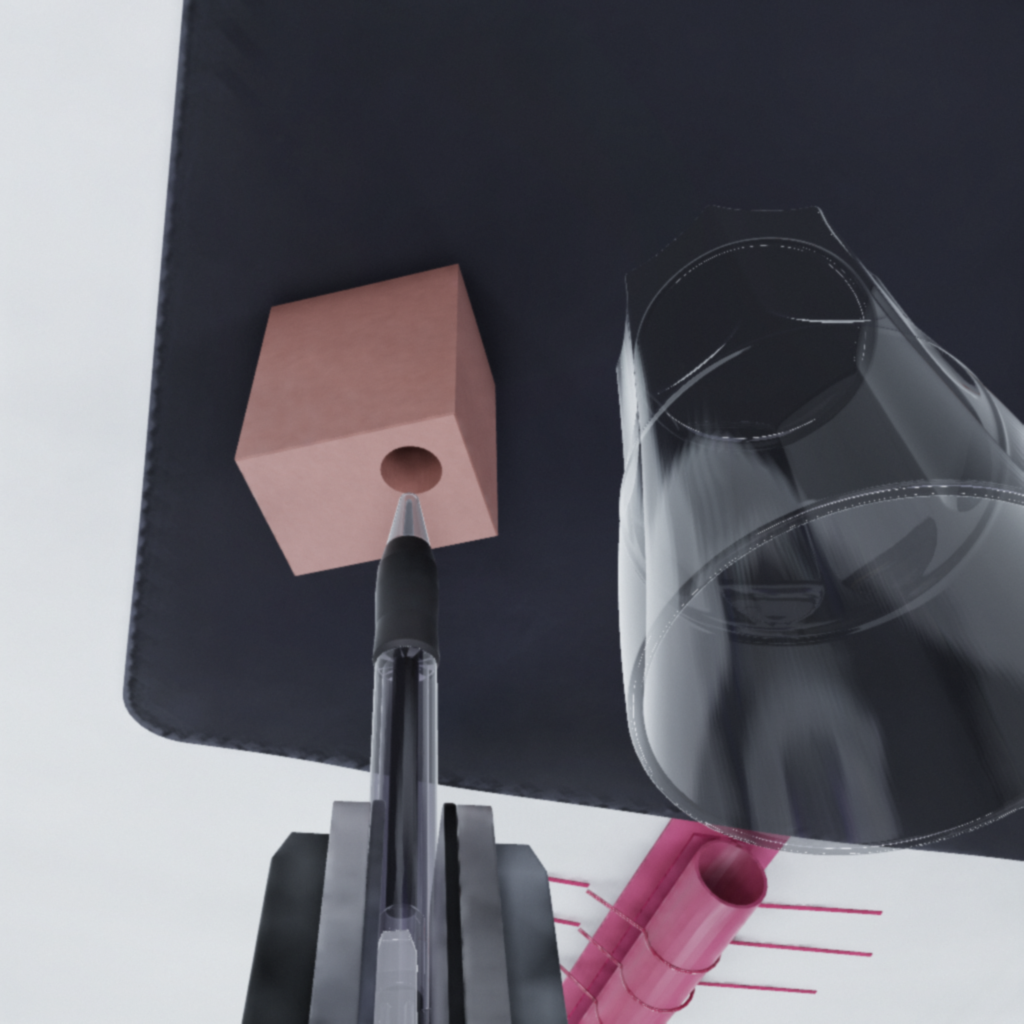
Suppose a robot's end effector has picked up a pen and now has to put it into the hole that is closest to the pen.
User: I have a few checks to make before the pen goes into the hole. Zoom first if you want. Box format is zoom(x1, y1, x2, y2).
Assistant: zoom(230, 340, 580, 690)
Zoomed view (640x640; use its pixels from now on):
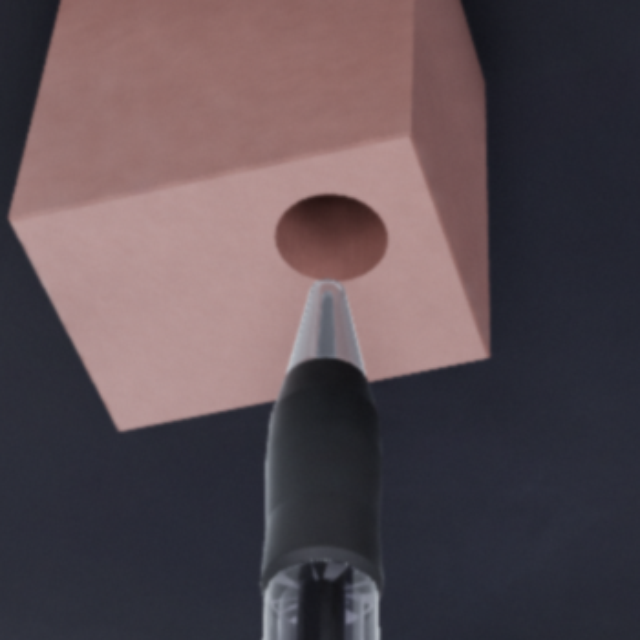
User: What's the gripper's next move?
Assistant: Shift the pen 0.0053 m further from the camera. Then slide it straight in.
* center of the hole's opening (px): (331, 238)
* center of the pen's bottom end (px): (327, 290)
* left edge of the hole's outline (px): (274, 234)
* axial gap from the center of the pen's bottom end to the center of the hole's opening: 0.0146 m
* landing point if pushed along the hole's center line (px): (333, 199)
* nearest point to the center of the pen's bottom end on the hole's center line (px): (325, 329)
